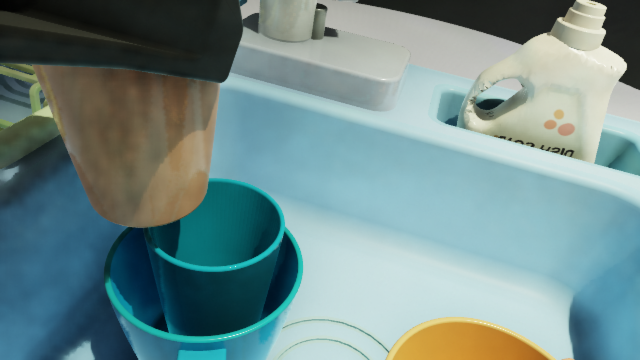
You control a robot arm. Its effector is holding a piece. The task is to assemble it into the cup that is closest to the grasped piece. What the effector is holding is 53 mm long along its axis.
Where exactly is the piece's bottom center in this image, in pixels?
x=150, y=189
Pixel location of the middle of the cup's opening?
x=216, y=218
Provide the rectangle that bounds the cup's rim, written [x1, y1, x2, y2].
[148, 179, 280, 265]
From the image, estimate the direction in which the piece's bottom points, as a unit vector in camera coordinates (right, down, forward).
[-0.13, 0.76, 0.64]
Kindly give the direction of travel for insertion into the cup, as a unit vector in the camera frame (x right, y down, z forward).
[-0.15, 0.80, 0.58]
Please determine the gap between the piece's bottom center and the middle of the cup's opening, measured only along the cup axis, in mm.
11.7
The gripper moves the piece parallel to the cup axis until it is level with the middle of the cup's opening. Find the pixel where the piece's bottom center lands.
x=153, y=221
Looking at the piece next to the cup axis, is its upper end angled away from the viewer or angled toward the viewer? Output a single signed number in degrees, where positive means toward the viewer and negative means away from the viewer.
3.9
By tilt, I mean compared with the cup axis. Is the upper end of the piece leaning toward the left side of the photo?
Yes
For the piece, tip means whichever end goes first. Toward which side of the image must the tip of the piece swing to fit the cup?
Left
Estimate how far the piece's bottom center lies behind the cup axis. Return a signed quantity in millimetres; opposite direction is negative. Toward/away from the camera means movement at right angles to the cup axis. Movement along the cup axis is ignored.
0.0
